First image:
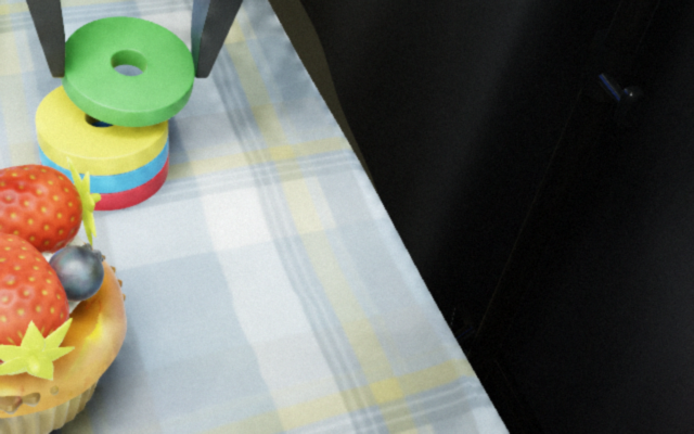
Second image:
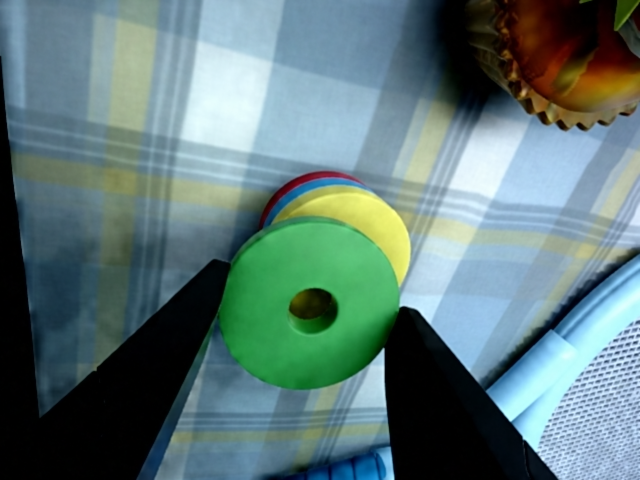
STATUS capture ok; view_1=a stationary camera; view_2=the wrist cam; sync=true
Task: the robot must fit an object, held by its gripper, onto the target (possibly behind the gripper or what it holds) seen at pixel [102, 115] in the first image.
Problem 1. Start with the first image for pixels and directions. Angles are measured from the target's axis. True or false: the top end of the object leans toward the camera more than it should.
True
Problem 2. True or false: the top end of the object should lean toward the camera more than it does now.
False
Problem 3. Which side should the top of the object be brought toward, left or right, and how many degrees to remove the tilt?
Left, 6°
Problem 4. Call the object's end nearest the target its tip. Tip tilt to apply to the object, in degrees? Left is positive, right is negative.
-6°
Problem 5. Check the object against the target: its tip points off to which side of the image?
Left
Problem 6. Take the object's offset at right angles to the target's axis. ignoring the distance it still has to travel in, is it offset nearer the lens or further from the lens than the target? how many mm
further from the lens, 6.9 mm
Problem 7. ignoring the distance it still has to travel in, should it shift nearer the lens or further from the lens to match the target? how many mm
nearer the lens, 6.9 mm
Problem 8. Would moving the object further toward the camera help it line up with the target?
Yes
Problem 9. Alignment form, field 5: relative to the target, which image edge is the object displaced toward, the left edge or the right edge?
Right edge
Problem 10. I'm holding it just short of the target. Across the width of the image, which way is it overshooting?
To the right.
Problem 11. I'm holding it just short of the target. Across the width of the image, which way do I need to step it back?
To the left.
